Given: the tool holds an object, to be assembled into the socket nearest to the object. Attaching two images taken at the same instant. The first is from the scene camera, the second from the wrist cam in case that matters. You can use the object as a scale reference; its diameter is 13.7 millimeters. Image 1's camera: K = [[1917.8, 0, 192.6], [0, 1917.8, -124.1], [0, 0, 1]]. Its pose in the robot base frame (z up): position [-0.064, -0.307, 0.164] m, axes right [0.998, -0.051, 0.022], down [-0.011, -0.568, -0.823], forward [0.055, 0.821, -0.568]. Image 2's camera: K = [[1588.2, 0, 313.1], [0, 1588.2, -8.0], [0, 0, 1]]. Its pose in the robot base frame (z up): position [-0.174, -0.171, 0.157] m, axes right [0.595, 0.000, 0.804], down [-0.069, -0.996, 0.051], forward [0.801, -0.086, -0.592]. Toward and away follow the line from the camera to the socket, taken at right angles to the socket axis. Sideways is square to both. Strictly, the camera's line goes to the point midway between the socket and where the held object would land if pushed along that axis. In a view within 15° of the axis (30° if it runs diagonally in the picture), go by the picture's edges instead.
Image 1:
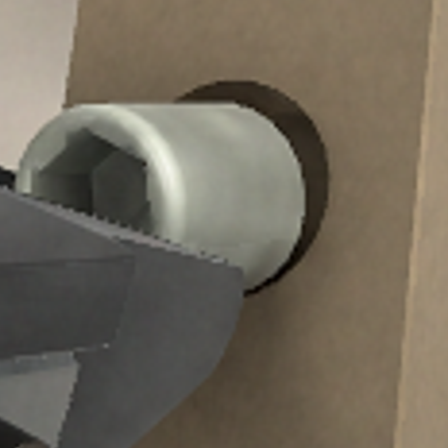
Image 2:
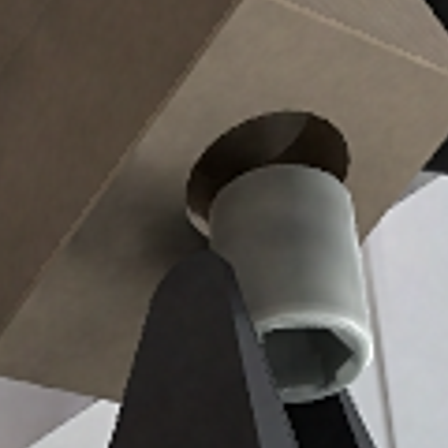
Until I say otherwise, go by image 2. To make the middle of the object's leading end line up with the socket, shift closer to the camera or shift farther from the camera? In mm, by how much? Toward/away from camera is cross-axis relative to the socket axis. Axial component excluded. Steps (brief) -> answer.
Image 2: leading end at (280, 207), socket at (268, 179)
Image 1: leading end at (227, 196), socket at (224, 188)
Let g be the gap along the axis, d the offset away from image 2's camera, and s the offset to the right in image 2
s ≈ -0.1 mm
In image 2 it looks 2.9 mm out along the axis: 0.71 g + 0.7 d = 2.9
In image 1 it looks -0.5 mm out along the axis: 0.44 g - 0.88 d - 0.18 s = -0.5
Solving: g = 2.3 mm, d = 1.8 mm
Final answer: closer, 1.8 mm

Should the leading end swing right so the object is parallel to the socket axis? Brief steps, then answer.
Leading end at (280, 207)
10 mm back along its center line: (289, 291)
If it were straight, that would be at (316, 278)
The difference has a component of 30.2 px left
At about 10.97 px/mm, that's 30.2 / 10.97 = 2.8 mm
Its rear end leans asin(2.8 / 10) = 16° that way, so its leading end points right
Final answer: no

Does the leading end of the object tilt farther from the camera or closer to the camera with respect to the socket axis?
closer

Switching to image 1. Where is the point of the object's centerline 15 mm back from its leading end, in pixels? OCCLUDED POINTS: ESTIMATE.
(111, 206)

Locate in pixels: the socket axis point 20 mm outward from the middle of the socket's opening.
(107, 125)

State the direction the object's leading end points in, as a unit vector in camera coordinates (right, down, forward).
[0.53, 0.10, 0.84]

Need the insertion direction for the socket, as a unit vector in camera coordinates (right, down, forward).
[0.40, 0.34, 0.85]

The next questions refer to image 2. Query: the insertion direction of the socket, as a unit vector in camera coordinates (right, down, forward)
[-0.34, -0.55, 0.76]

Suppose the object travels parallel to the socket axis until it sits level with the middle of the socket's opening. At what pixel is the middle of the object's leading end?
(272, 191)

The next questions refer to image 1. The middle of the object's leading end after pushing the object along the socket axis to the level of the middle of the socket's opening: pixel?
(239, 203)
